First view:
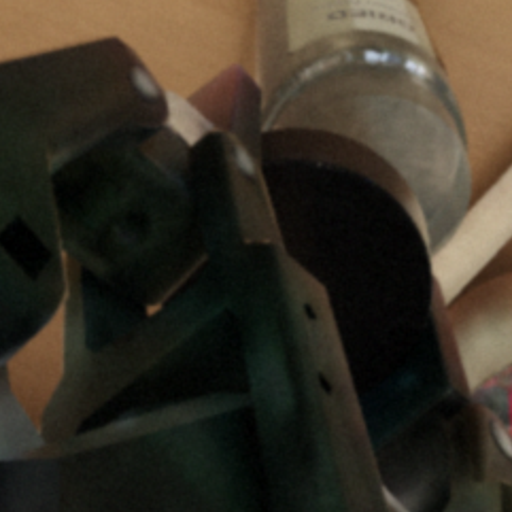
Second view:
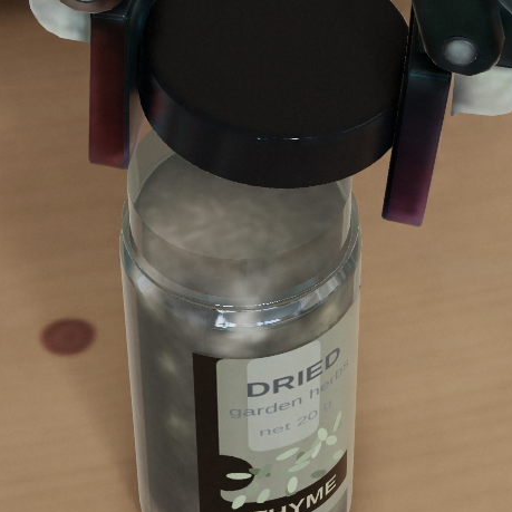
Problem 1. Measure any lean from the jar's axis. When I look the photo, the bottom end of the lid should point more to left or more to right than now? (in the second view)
right

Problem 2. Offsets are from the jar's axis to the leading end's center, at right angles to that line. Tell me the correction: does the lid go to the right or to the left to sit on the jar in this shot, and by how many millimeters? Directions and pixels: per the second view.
To the left, 5.6 millimeters

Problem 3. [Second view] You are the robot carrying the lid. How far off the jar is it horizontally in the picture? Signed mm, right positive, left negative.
+5.6 mm

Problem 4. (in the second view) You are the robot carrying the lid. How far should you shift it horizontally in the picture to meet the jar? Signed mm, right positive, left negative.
-5.6 mm

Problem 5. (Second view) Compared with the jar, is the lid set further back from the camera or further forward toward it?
Further back
